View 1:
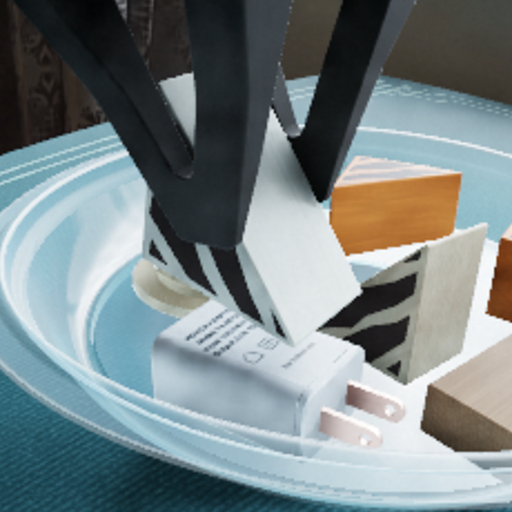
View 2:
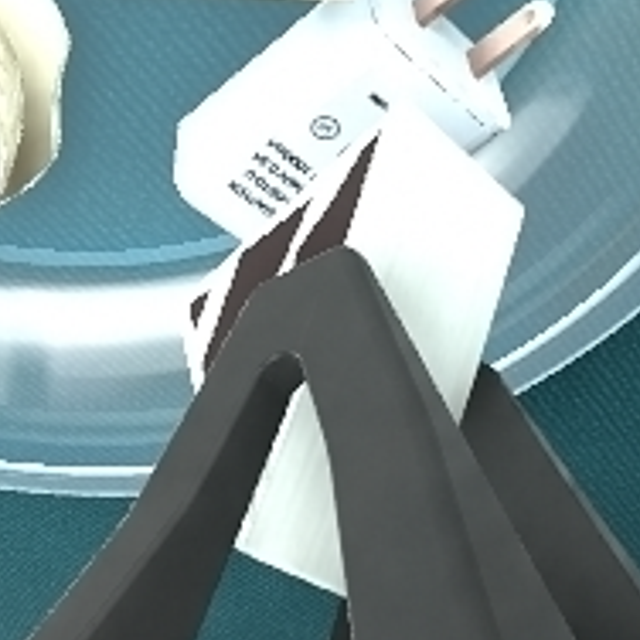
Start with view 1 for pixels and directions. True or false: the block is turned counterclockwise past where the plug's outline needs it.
False
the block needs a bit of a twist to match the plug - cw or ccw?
ccw
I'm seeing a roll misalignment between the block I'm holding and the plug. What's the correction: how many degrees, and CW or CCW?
2.6° CCW
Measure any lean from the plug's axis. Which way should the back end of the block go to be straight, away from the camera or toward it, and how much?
Away from the camera, 9.8 degrees.
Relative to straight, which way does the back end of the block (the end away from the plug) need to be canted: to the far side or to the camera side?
Far side
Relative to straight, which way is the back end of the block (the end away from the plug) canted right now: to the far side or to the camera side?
Camera side
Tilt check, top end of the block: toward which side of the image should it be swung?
Left
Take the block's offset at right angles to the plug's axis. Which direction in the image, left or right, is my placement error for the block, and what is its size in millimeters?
Left, 1.6 mm
